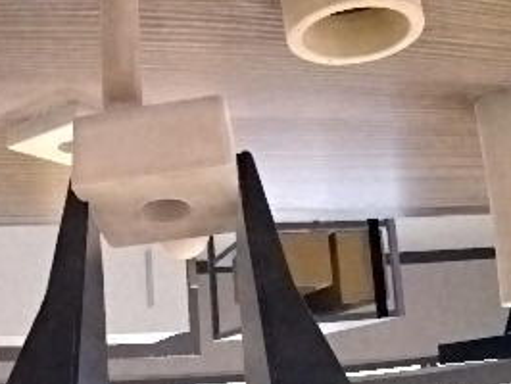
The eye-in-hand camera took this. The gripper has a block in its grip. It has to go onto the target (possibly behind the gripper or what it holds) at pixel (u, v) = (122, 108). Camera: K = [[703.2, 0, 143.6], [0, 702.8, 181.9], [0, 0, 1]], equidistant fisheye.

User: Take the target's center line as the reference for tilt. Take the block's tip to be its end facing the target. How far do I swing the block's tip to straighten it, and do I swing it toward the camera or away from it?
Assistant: 14°, toward the camera
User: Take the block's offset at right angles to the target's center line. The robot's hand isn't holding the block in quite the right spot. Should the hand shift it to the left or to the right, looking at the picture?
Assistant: It should shift it to the left.
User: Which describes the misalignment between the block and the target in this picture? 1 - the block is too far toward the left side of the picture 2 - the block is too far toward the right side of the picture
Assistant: 2
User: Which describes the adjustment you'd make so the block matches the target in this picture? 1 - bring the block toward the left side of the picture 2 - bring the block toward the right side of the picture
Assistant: 1
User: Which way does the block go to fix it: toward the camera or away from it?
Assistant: Away from the camera, 2 mm.
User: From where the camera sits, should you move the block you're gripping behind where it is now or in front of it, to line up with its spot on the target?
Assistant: Behind
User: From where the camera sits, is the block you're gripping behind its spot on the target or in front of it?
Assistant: In front
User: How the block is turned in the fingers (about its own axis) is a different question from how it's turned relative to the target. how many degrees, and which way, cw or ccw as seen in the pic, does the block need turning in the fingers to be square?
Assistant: 9° cw
